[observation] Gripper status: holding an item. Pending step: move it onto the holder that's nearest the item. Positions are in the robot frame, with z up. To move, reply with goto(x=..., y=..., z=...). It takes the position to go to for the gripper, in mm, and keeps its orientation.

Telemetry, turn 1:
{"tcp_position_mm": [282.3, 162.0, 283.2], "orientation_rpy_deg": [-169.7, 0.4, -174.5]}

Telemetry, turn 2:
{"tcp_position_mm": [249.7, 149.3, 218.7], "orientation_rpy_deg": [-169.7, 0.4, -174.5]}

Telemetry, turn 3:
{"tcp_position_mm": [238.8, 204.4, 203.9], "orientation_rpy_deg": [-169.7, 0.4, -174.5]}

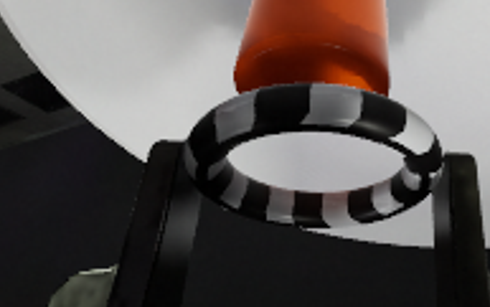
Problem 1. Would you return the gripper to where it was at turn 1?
goto(x=282.3, y=162.0, z=283.2)
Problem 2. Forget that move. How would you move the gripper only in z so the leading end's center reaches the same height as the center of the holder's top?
goto(x=238.8, y=204.4, z=190.8)
